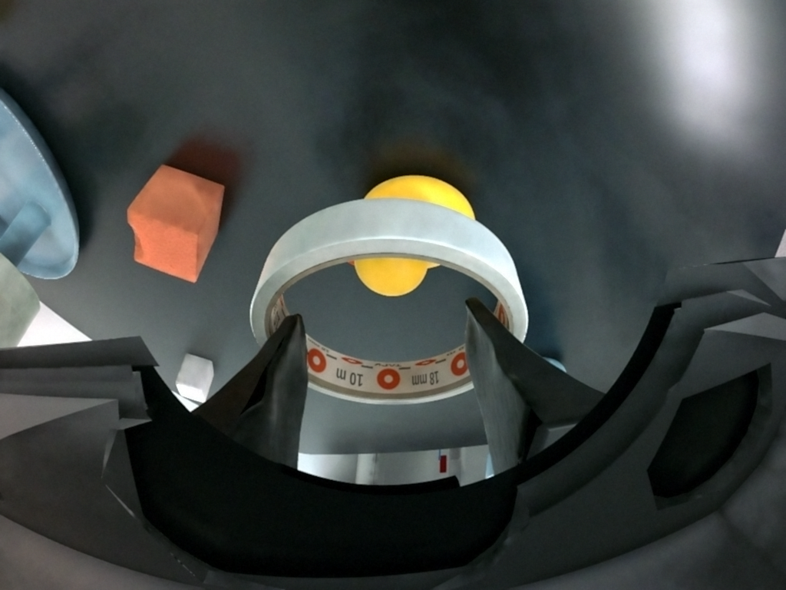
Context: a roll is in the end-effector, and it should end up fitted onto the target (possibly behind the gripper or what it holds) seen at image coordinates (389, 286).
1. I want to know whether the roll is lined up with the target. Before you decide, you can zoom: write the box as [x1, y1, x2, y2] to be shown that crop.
[180, 70, 580, 470]
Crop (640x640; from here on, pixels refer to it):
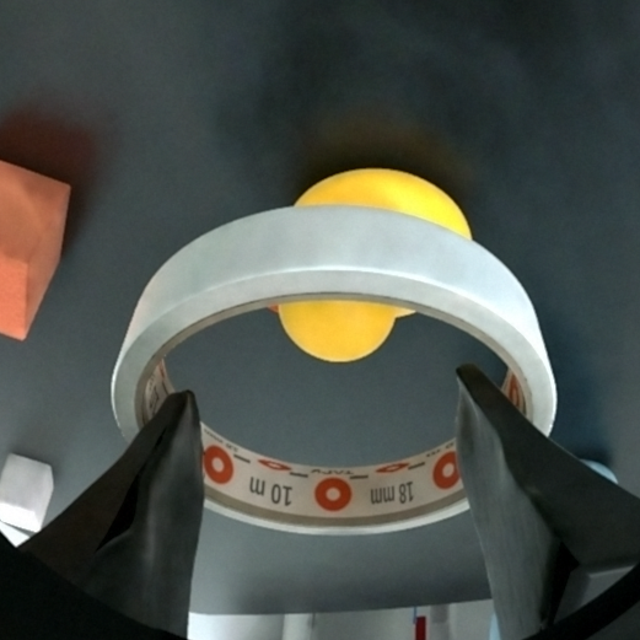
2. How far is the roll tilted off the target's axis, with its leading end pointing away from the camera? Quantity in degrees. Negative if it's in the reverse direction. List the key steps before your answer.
If it were straight, the roll would be seen about 54° from end-on
It's seen about 49° from end-on
Its tail end leans 54 - 49 = 5° toward the camera, so its leading end points away from the camera
So: 5
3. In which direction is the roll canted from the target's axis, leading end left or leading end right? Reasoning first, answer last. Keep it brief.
Leading end at x=335, y=374
10 mm back along its center line: x=334, y=410
If it were straight, that would be at x=331, y=412
The difference has a component of 2.2 px right
At about 4.8 px/mm, that's 2.2 / 4.8 = 0.5 mm
Its tail end leans asin(0.5 / 10) = 3° that way, so its leading end points left
So: Left
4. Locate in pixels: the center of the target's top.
x=334, y=346
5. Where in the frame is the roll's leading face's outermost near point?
x=350, y=199
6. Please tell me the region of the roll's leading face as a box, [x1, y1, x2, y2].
[135, 201, 537, 478]
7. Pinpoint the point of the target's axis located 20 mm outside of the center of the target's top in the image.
x=327, y=421
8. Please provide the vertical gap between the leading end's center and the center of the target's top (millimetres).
7.7 mm
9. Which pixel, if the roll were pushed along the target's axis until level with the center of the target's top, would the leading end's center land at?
x=337, y=346
